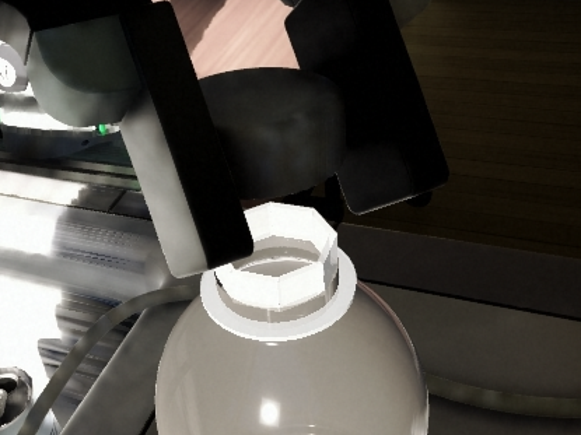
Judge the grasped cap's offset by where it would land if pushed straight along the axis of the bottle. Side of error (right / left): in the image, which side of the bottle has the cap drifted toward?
Left
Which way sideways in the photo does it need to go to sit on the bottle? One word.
right
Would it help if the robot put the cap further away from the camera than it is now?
Yes
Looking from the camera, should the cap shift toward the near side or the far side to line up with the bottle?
Far side
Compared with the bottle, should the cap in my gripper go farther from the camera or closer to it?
It should go farther from the camera.
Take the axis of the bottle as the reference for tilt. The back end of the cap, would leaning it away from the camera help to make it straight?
No
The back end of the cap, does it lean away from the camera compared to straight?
Yes
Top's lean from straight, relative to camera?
7° away from the camera.
